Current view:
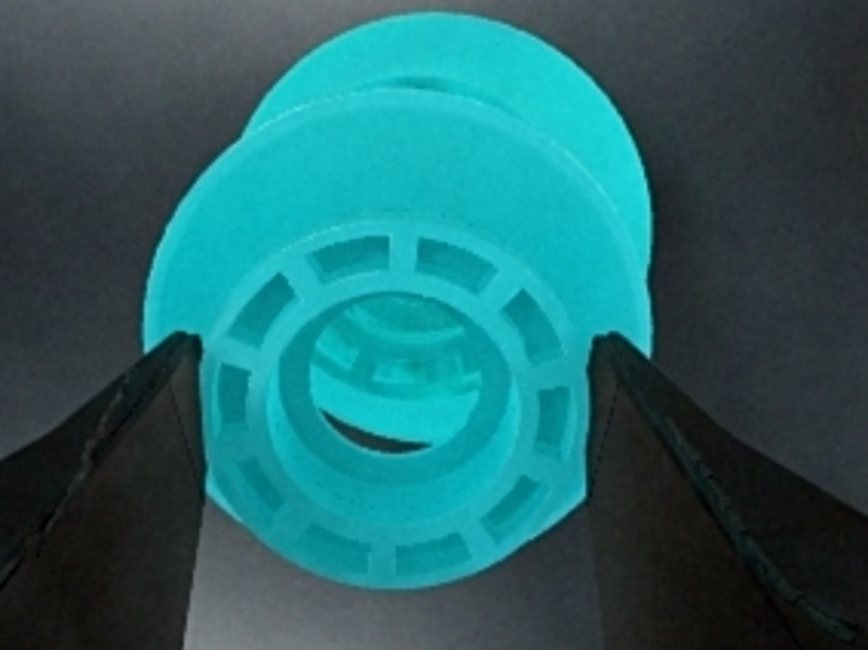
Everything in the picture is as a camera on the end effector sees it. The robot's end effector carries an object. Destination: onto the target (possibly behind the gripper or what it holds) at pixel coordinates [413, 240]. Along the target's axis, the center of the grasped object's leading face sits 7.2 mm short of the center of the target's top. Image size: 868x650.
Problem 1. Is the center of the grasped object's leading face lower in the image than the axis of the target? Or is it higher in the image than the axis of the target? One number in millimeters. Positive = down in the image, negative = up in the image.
12
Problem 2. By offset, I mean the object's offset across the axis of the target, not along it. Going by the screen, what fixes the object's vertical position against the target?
Bring it higher
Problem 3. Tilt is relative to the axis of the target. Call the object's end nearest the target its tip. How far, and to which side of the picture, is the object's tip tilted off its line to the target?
6° to the left
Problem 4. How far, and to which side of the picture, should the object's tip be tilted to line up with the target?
6° to the right
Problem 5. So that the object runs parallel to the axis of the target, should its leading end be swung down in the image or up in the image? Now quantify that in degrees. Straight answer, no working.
10° down
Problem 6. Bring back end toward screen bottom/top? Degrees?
Toward screen top, 10°
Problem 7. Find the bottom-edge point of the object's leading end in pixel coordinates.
(397, 570)
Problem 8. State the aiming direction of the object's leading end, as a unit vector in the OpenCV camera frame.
[0.02, -0.31, 0.95]
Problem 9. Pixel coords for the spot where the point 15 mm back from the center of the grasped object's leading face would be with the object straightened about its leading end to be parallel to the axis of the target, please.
(379, 359)
